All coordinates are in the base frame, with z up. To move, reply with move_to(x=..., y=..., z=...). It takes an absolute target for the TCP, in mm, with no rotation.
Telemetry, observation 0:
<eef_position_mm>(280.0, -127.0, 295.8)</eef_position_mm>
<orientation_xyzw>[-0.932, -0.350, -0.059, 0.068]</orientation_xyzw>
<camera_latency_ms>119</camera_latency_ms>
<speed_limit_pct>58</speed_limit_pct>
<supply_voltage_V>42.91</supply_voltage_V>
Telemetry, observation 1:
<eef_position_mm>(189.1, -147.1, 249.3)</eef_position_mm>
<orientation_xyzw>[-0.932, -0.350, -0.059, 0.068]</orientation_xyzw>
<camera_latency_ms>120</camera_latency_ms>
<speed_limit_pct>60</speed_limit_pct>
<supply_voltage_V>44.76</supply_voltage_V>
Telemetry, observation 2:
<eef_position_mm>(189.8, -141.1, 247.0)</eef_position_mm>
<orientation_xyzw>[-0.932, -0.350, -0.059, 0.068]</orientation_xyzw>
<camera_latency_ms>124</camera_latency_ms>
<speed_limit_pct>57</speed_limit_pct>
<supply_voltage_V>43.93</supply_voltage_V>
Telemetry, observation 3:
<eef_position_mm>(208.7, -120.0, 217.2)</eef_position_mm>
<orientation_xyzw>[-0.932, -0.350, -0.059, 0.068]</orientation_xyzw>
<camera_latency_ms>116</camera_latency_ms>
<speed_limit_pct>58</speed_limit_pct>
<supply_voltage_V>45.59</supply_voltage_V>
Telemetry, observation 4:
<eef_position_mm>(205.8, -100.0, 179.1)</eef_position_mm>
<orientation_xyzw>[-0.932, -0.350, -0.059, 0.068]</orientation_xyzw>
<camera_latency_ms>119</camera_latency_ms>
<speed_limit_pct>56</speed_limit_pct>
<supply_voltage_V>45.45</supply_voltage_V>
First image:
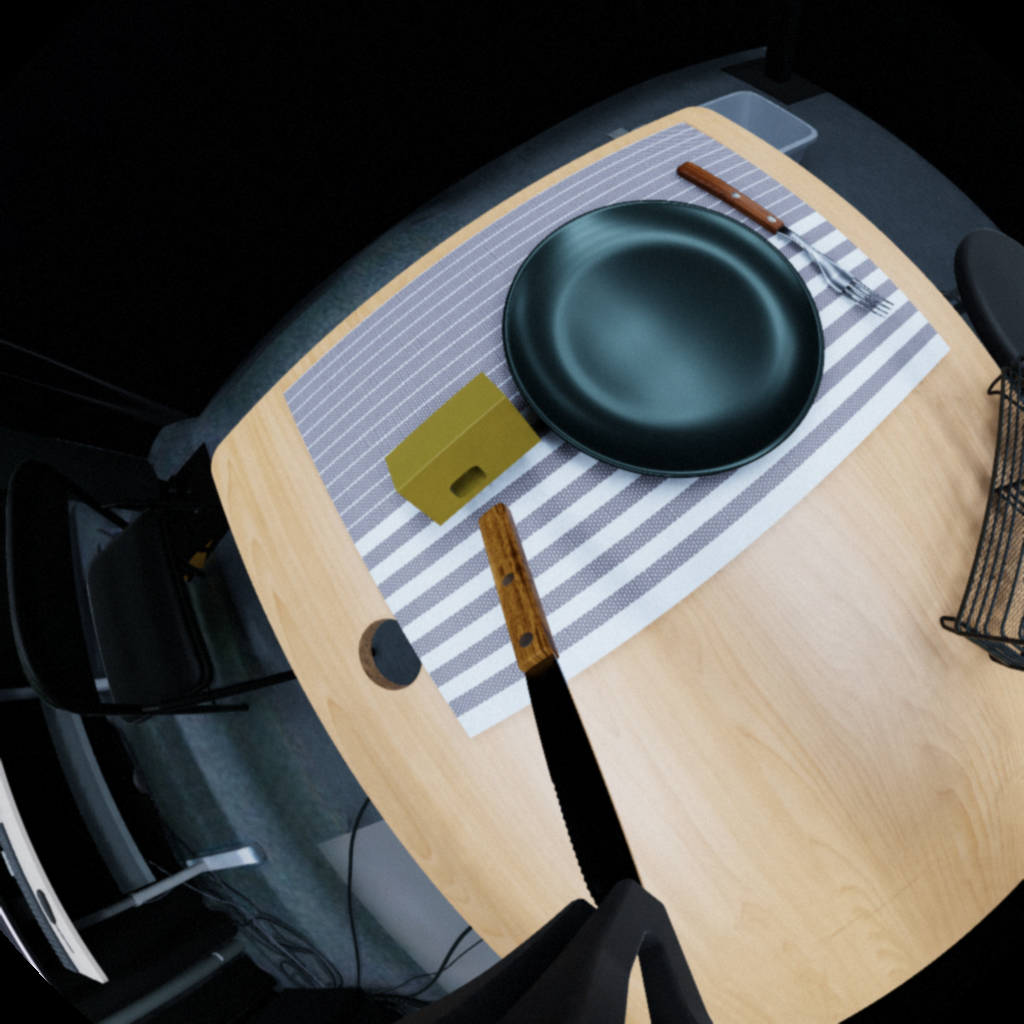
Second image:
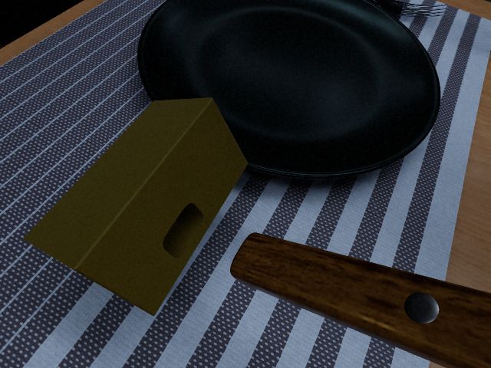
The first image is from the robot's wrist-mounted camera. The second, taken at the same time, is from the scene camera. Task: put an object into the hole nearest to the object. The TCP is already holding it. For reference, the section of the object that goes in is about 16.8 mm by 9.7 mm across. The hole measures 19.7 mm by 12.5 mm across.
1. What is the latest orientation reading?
[-0.932, -0.350, -0.059, 0.068]
